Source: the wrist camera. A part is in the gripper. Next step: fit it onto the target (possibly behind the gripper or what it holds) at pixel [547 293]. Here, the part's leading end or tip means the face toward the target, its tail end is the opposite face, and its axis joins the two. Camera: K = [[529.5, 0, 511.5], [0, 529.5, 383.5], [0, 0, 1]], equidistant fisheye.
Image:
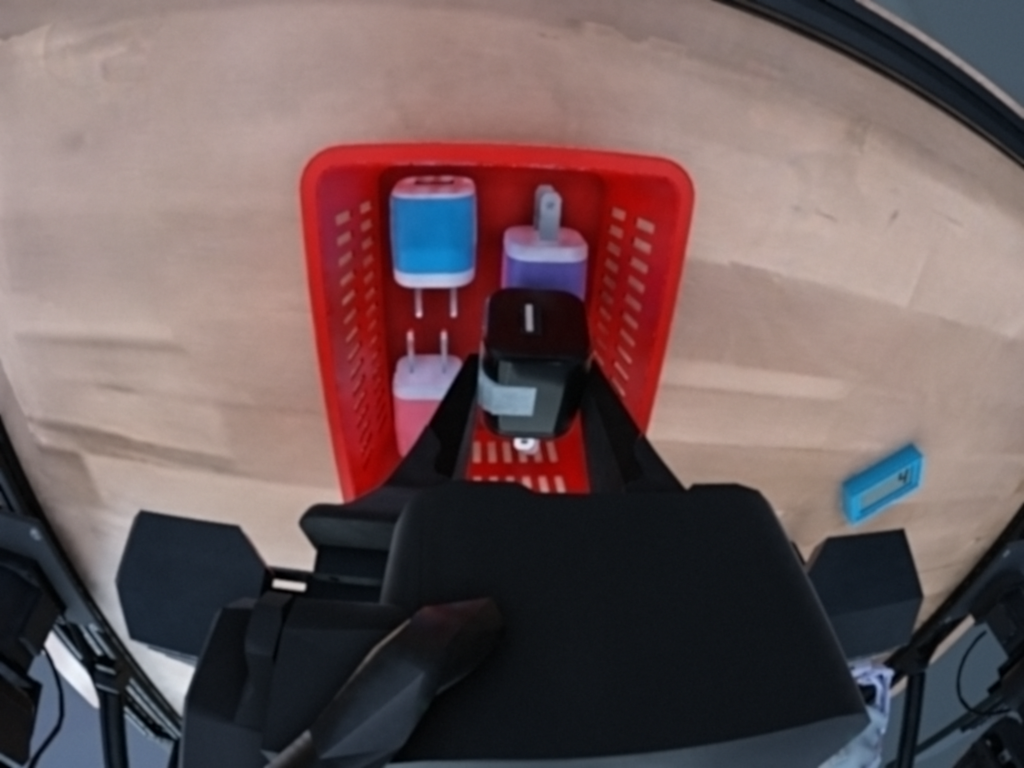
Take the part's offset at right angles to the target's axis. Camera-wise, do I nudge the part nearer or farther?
nearer
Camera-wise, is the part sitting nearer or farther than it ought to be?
farther
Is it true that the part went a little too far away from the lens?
Yes
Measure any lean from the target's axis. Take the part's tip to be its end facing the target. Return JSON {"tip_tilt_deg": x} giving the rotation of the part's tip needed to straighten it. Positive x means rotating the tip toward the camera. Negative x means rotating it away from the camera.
{"tip_tilt_deg": -14}
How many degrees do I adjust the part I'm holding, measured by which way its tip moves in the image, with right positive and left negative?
-8°
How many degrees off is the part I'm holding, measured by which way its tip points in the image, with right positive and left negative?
8°
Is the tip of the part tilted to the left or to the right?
The tip is tilted to the right.
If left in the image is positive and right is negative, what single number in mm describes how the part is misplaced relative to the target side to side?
+8.6 mm
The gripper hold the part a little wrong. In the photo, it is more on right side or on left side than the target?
Left side
